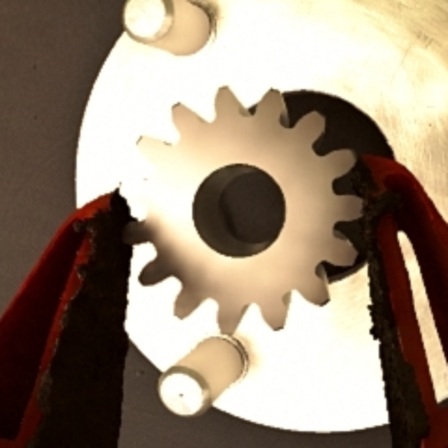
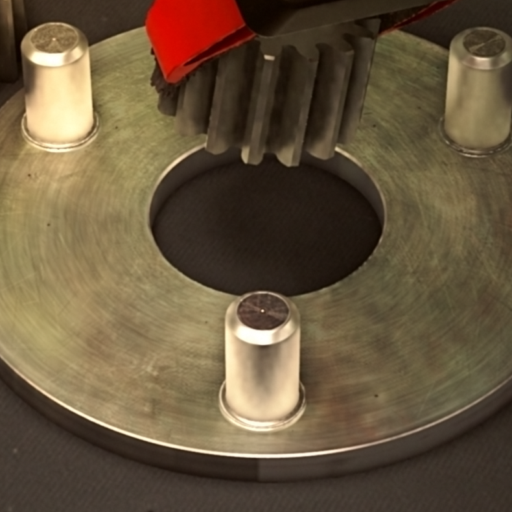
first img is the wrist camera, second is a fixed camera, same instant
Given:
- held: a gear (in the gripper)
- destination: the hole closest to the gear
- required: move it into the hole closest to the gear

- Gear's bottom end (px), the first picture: (254, 207)
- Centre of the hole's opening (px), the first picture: (300, 189)
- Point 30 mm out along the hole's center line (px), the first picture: (268, 202)
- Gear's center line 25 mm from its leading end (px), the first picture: (238, 210)
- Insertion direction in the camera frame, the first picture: [0.39, 0.06, 0.92]
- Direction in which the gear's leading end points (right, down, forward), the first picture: [0.20, 0.16, 0.97]
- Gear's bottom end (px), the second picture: (258, 110)
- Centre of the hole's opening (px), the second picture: (267, 212)
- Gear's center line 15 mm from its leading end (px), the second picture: (268, 47)
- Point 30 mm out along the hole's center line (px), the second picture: (267, 107)
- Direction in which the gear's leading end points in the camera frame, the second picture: [-0.15, 0.81, 0.57]
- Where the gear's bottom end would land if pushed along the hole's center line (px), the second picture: (257, 218)
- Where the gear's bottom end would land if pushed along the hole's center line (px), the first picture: (290, 194)

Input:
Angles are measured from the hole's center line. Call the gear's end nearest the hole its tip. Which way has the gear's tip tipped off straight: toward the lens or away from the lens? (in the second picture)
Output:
Toward the lens, by 10°.

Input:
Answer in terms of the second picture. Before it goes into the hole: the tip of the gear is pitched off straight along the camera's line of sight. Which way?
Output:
Toward the lens

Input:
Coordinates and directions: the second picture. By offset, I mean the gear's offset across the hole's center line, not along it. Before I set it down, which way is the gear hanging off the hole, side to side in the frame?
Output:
Left

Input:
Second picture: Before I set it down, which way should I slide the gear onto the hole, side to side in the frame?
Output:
Right

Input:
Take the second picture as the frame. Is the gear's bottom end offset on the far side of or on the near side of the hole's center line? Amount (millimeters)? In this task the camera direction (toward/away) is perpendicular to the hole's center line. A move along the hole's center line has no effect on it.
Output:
Near side, 2.0 mm

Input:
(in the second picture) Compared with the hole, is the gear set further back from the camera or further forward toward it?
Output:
Further forward

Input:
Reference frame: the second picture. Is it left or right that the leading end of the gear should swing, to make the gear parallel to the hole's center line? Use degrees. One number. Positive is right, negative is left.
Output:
+8

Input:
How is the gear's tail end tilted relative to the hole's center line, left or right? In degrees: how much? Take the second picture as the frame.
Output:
Right, 8 degrees

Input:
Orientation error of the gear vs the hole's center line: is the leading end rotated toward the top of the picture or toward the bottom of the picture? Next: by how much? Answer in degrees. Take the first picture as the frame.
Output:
Down, 6 degrees
